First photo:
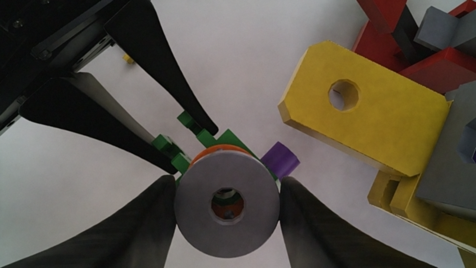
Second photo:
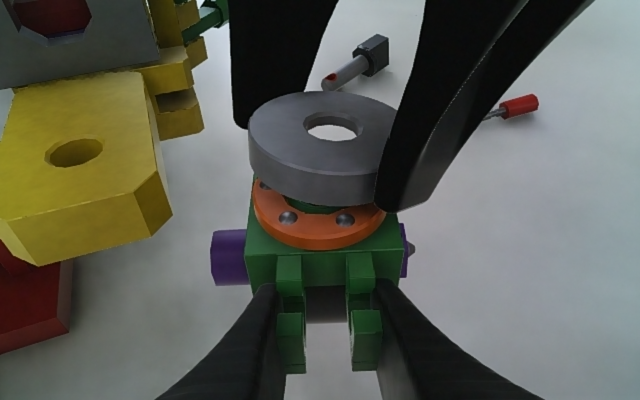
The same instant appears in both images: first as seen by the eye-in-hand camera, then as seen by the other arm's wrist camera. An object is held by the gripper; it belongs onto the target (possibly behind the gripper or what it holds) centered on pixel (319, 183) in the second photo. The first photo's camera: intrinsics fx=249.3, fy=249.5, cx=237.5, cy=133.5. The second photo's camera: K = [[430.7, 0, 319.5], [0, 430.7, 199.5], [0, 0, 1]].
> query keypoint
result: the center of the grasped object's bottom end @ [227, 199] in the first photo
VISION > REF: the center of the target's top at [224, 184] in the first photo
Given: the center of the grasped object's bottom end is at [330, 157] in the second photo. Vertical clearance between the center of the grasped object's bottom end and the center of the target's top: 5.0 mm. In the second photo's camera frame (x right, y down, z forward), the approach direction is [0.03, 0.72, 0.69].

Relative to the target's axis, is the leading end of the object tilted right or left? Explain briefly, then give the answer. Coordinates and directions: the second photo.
Leading end at [330, 157]
10 mm back along its center line: [332, 126]
If it were straight, that would be at [329, 128]
The difference has a component of 3.5 px right
At about 3.6 px/mm, that's 3.5 / 3.6 = 1.0 mm
Its back end leans asin(1.0 / 10) = 6° that way, so its leading end points left
Answer: Left
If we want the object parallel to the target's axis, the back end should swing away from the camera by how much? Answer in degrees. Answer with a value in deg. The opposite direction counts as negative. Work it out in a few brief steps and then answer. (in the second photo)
If it were straight, the object would be seen about 52° from end-on
It's seen about 58° from end-on
Its back end leans 58 - 52 = 6° farther from the camera, so its leading end points closer to the camera
Answer: -6
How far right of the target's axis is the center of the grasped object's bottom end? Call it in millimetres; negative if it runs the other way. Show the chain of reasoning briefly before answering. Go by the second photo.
Leading end at [330, 157], target at [319, 183]
Gap along the axis ≈ 5.0 mm
Pushed straight on, it lands at [330, 170]
Its miss has a component of 10.9 px right
Scale that way ≈ 3.38 px/mm
Offset = 10.9 / 3.38 = 3.2 mm
Answer: 3.2
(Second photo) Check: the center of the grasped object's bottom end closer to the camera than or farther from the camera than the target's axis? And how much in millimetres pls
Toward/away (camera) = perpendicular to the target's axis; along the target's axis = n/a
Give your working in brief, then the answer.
Leading end at [330, 157], target at [319, 183]
Gap along the axis ≈ 5.0 mm
Pushed straight on, it lands at [330, 170]
Its miss has a component of 13.1 px farther from the camera
Scale that way ≈ 2.21 px/mm
Offset = 13.1 / 2.21 = 5.9 mm
Answer: Farther, 5.9 mm
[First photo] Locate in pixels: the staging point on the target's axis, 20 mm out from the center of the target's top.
[223, 189]
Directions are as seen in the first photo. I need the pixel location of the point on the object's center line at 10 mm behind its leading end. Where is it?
[227, 206]
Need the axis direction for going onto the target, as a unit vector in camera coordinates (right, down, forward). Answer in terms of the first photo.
[-0.02, 0.09, 1.00]
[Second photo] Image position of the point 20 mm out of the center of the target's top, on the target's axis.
[317, 126]
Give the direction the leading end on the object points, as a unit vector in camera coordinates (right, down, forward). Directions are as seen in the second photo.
[-0.06, 0.79, 0.61]
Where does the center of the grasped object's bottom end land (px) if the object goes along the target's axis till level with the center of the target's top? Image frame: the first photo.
[228, 197]
